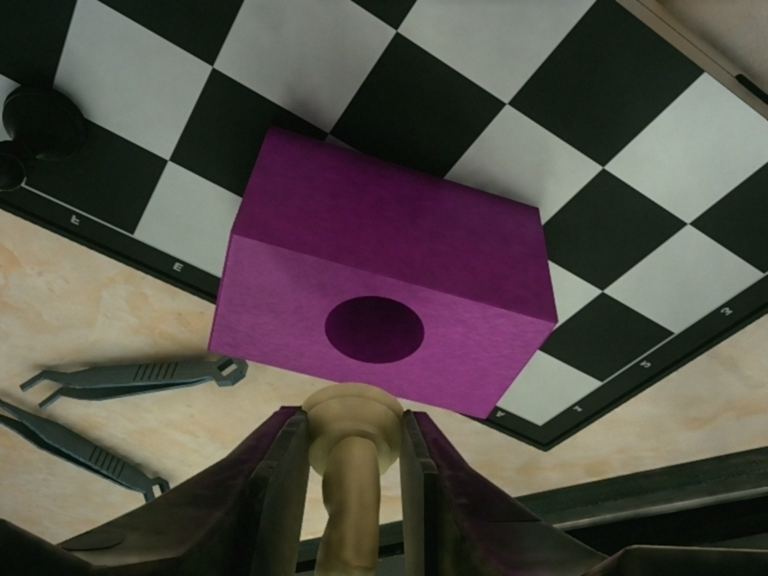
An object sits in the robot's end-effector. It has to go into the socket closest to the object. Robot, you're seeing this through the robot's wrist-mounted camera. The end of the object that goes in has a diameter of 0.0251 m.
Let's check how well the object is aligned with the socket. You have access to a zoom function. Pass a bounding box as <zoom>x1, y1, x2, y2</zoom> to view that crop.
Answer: <zoom>120, 106, 590, 576</zoom>
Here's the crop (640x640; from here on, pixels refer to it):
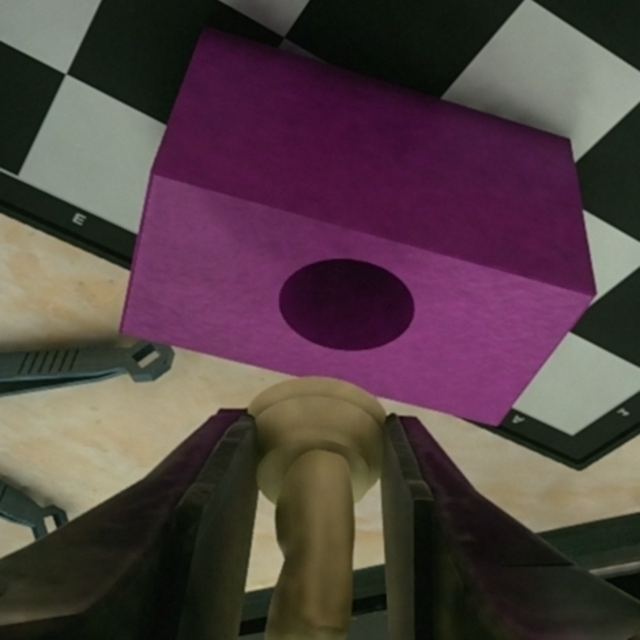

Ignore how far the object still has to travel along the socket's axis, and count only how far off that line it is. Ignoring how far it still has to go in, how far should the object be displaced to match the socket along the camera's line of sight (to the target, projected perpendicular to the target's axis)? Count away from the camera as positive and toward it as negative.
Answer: +2.1 mm

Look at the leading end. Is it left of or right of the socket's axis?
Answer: Left

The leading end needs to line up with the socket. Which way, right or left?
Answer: Right

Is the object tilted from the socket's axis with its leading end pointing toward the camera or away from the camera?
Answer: Away
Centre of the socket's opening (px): (346, 307)
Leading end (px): (316, 429)
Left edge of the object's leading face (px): (240, 424)
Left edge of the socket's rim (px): (278, 299)
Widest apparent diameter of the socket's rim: 136 px
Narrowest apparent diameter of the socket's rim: 91 px
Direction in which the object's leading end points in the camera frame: [0.00, -0.57, 0.82]
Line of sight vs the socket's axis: 48.0°
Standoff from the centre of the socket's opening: 29.9 mm
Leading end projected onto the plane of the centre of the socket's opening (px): (331, 298)
